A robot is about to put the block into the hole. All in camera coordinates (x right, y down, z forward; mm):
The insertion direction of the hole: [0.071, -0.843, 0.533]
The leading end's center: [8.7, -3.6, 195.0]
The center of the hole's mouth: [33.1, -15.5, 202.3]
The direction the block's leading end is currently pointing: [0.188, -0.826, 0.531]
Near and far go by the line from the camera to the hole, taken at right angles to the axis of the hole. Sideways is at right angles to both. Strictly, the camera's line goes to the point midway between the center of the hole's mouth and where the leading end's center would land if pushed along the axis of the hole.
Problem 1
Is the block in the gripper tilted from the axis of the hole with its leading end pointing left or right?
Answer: Right
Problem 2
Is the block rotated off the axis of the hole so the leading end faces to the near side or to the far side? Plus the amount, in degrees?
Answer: 1° to the far side
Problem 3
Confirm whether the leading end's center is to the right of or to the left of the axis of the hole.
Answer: Left
